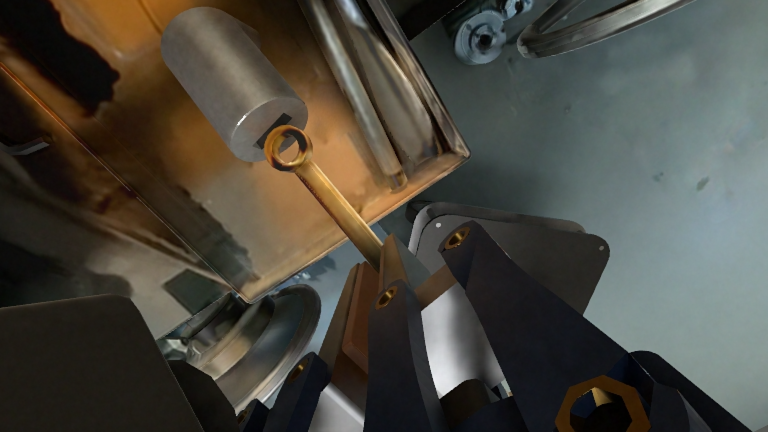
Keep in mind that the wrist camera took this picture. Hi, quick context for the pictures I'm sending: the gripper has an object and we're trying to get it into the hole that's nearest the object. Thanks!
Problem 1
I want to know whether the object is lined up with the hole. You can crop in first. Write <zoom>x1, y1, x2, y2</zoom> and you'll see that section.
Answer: <zoom>200, 60, 390, 250</zoom>
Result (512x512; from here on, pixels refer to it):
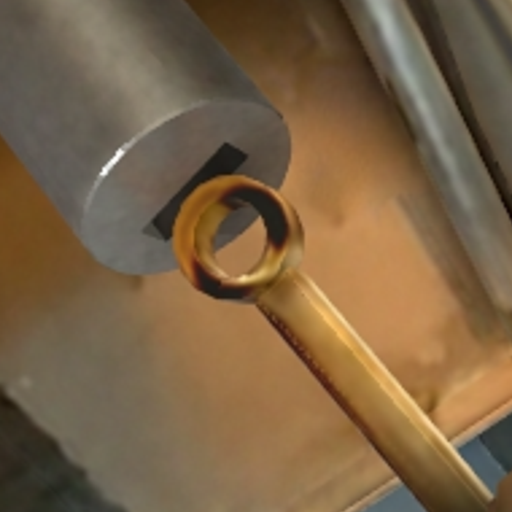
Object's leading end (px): [202, 197]
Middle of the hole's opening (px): [195, 193]
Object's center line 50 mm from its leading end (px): [407, 440]
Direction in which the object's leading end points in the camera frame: [-0.65, -0.75, 0.12]
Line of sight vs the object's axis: 61.5°
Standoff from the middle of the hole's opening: 1.1 mm
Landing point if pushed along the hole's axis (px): [197, 192]
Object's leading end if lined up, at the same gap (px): [199, 198]
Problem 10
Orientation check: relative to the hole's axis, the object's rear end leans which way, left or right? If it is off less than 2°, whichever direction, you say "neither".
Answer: neither
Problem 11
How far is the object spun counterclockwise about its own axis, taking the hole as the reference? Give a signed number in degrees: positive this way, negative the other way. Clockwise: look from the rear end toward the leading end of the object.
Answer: -0.7
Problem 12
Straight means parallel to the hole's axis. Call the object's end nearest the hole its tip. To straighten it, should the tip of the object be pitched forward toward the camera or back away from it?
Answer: The tip should be pitched back away from the camera.
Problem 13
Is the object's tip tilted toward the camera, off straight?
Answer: Yes.
